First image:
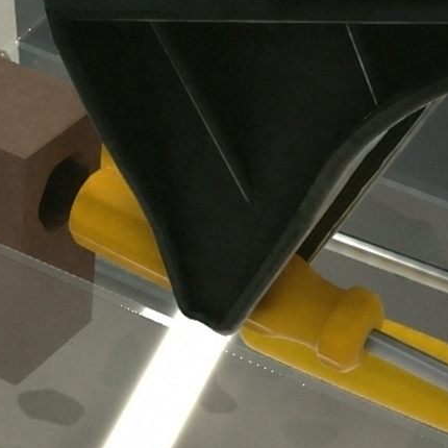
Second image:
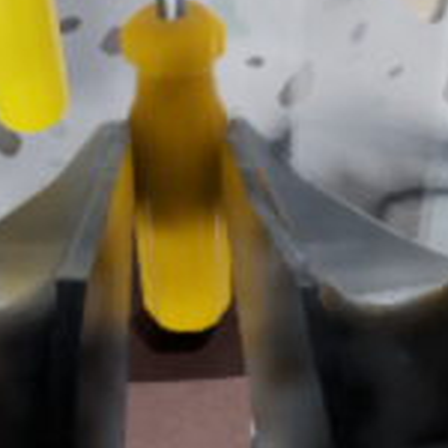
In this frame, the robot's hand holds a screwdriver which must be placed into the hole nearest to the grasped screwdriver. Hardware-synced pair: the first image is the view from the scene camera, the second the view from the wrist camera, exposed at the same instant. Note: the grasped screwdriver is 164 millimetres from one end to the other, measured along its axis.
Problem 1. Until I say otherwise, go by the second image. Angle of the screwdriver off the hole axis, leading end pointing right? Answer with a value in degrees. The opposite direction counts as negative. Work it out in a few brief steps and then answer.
Leading end at (187, 305)
50 mm back along its center line: (176, 107)
If it were straight, that would be at (175, 115)
The difference has a component of 1.3 px right
At about 5.82 px/mm, that's 1.3 / 5.82 = 0.2 mm
Its back end leans asin(0.2 / 50) = 0° that way
Answer: 0

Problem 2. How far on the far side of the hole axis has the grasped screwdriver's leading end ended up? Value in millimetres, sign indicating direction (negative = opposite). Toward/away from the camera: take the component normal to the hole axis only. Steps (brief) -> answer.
The second image: leading end at (187, 305), hole at (176, 321)
The first image: leading end at (88, 202), hole at (63, 192)
Let g be the gap along the axis, d the offset away from the second image's camera, and s the offset to the right in the second image
s ≈ 2.6 mm
In the second image it looks 3.2 mm out along the axis: 0.63 g + 0.77 d - 0.01 s = 3.2
In the first image it looks 5.6 mm out along the axis: 0.89 g + 0.3 d - 0.35 s = 5.6
Solving: g = 8.2 mm, d = -2.5 mm
Answer: -2.5

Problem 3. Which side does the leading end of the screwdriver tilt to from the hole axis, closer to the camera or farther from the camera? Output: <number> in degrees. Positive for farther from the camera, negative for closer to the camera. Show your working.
Leading end at (187, 305)
50 mm back along its center line: (176, 107)
If it were straight, that would be at (175, 115)
The difference has a component of 8.2 px farther from the camera
At about 3.39 px/mm, that's 8.2 / 3.39 = 2.4 mm
Its back end leans asin(2.4 / 50) = 3° that way, so its leading end points closer to the camera
Answer: -3

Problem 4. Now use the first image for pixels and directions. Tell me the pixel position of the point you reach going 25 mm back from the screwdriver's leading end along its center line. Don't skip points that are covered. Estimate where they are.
(186, 250)

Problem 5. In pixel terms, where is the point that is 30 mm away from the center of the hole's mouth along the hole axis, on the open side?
(180, 243)

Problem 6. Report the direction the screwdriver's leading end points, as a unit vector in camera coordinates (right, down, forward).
[-0.82, -0.40, 0.41]

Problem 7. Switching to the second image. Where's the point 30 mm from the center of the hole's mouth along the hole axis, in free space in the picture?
(168, 224)

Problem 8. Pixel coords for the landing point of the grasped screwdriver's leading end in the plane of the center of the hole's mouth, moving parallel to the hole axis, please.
(189, 329)

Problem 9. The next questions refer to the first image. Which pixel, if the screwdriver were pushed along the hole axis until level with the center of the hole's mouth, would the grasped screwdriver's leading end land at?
(57, 188)
